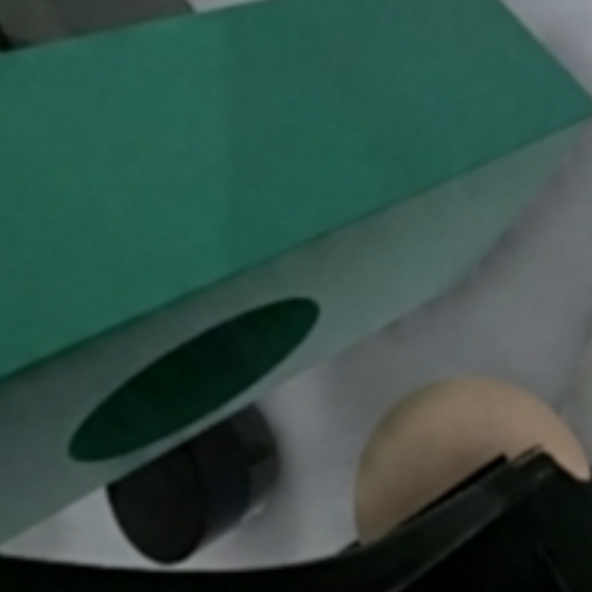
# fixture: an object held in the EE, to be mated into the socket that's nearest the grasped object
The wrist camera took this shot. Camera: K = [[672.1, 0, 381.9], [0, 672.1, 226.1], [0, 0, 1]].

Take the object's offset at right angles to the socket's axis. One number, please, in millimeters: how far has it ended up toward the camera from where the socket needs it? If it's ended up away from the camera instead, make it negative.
-10 mm
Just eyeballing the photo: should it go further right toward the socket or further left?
It should go further left.
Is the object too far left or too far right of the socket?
right
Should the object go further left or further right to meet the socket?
left
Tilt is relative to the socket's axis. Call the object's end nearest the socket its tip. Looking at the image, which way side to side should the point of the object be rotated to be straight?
Left
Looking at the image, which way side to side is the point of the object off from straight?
Right
